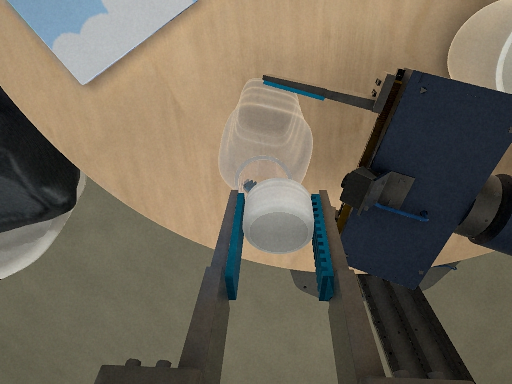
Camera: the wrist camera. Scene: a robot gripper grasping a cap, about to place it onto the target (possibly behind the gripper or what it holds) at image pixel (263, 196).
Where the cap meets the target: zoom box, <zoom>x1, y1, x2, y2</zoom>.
<zoom>200, 140, 340, 280</zoom>
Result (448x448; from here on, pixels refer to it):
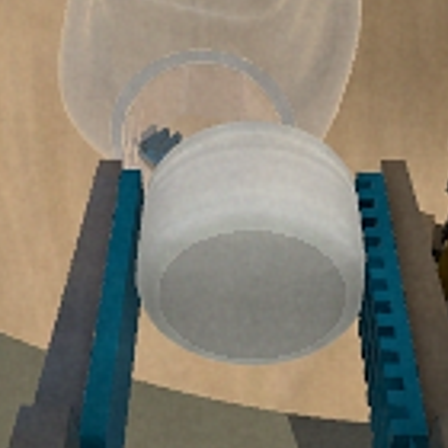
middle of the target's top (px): (201, 180)
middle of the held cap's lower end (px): (250, 196)
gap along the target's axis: 7.0 mm
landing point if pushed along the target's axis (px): (249, 174)
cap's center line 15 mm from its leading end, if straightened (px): (253, 248)
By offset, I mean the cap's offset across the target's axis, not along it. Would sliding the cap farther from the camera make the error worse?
No
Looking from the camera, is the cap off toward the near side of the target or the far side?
Near side
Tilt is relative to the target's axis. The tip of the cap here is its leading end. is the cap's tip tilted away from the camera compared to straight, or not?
no
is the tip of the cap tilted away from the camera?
no
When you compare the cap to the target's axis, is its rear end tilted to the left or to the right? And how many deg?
1° left
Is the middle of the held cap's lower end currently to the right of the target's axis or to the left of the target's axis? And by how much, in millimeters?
7.8 mm right
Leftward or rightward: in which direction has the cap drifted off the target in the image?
Rightward
